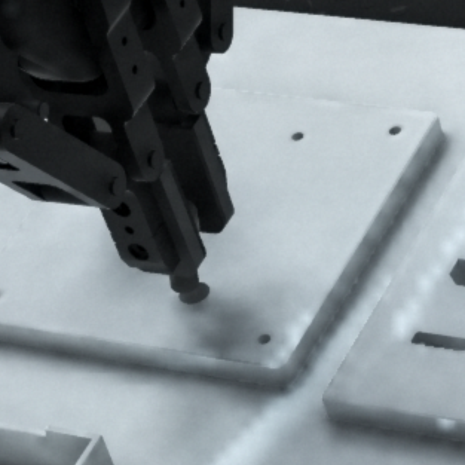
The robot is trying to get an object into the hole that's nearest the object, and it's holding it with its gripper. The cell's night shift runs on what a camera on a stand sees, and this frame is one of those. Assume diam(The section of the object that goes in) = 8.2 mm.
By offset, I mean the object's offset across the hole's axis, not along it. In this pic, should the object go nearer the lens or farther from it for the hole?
Nearer

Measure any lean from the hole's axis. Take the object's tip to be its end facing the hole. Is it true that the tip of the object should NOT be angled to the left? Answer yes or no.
yes

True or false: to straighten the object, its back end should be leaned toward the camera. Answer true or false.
false

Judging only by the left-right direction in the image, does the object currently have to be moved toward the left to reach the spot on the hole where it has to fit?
No

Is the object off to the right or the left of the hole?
It's off to the left.

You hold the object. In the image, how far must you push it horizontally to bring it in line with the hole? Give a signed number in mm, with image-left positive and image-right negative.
-1.6 mm
